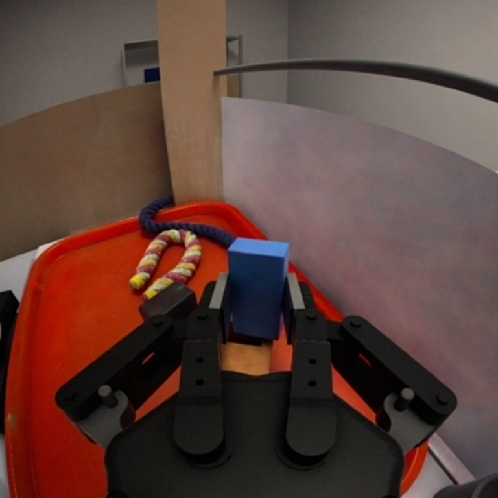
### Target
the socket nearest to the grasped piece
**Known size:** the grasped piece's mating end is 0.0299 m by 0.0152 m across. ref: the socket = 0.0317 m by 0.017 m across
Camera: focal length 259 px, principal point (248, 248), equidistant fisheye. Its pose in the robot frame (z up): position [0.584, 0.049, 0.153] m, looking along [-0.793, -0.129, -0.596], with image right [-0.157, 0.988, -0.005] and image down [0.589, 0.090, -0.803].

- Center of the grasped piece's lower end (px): (258, 329)
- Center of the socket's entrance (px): (239, 332)
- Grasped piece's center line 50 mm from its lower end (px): (258, 263)
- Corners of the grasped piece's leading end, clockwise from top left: (240, 317), (283, 325), (278, 341), (233, 332)
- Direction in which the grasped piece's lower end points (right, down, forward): [0.03, 0.88, 0.47]
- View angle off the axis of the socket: 35°
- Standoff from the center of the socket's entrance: 4.9 mm
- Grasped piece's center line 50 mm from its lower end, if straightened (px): (260, 271)
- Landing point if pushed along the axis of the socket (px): (258, 333)

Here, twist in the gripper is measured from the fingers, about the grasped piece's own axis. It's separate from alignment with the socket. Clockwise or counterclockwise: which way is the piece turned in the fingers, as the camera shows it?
clockwise

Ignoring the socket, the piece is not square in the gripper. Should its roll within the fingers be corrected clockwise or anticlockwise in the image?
Anticlockwise

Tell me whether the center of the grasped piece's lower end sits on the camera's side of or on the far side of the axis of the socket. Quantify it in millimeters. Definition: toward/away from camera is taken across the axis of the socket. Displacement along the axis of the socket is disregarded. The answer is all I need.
Camera's side, 0.6 mm

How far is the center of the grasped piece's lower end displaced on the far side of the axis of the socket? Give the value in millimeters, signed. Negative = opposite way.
-0.6

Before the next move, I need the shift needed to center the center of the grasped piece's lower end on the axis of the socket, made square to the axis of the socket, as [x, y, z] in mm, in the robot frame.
[1.4, -12.5, 0.0]

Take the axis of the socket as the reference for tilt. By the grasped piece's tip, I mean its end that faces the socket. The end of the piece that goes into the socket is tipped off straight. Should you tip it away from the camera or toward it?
away

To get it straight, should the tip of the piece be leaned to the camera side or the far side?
Lean it 8° to the far side.

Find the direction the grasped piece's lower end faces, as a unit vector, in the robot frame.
[0.14, 0.05, -0.99]

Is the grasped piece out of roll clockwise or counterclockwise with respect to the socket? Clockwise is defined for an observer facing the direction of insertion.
Clockwise

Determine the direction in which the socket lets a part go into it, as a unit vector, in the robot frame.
[0.00, 0.00, -1.00]

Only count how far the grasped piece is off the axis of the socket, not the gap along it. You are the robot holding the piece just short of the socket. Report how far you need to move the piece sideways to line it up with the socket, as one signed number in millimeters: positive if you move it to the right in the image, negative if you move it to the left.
-12.6 mm

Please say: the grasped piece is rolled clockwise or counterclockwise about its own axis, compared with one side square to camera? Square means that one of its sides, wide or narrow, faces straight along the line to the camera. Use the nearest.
Clockwise
